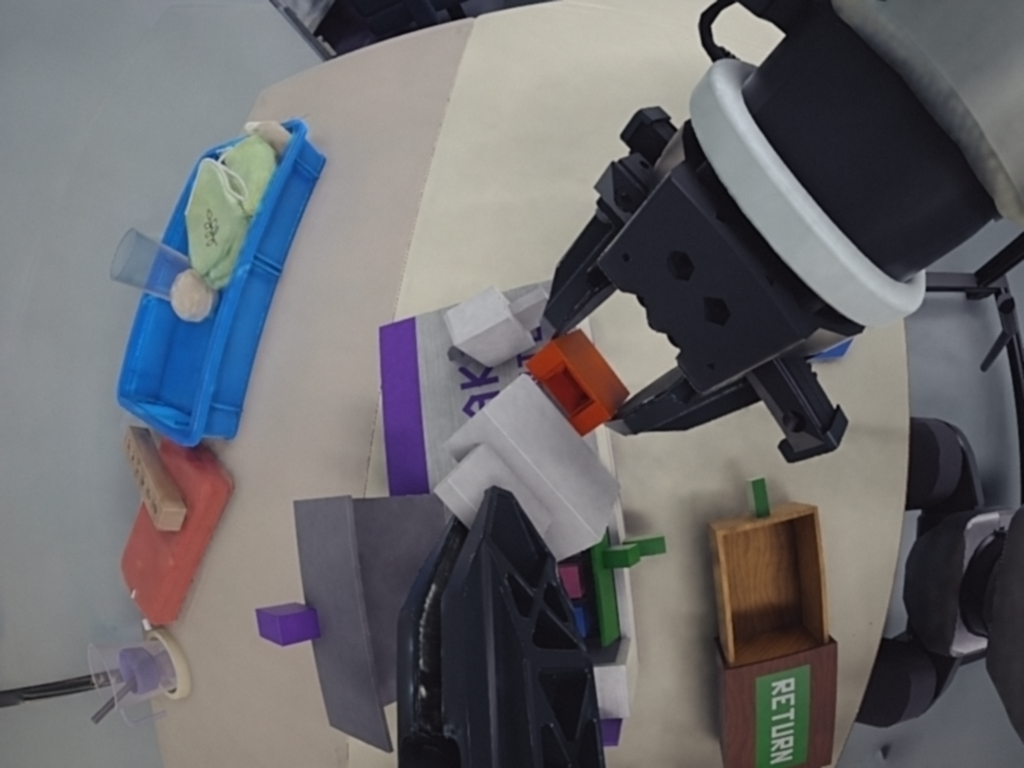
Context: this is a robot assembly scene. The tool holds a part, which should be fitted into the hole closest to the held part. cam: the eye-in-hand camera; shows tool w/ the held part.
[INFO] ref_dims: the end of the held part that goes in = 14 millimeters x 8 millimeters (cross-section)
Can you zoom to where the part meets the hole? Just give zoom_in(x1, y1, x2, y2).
zoom_in(410, 330, 630, 550)
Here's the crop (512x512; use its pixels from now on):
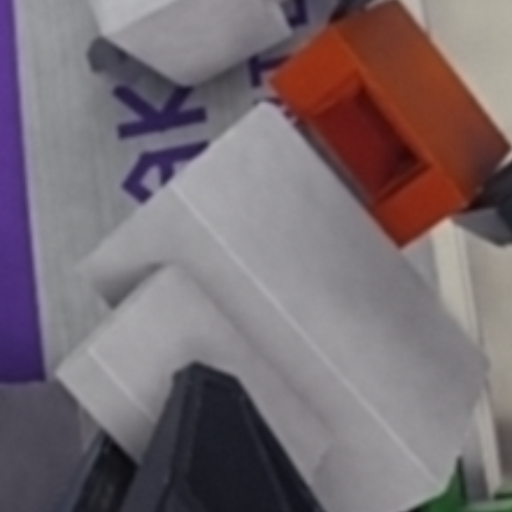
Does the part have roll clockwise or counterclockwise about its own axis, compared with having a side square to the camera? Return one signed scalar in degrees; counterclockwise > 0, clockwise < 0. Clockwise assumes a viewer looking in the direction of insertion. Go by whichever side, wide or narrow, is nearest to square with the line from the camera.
-11
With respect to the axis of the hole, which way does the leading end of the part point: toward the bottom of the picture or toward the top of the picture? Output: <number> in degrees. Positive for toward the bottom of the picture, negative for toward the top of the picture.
-4
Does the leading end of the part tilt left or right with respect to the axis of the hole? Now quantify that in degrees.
5 degrees left
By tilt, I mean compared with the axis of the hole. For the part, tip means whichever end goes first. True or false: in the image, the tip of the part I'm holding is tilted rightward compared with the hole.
False
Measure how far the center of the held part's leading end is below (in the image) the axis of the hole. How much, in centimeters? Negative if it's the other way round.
+0.3
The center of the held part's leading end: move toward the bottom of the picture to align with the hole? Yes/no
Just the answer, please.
No
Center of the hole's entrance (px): (364, 139)
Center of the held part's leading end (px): (325, 169)
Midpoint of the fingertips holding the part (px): (170, 398)
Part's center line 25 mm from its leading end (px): (257, 251)
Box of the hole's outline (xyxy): [306, 74, 425, 202]
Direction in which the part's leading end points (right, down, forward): [0.39, -0.36, 0.85]
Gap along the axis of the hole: 0.7 cm
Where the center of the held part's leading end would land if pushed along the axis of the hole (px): (346, 153)
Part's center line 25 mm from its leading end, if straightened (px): (240, 234)
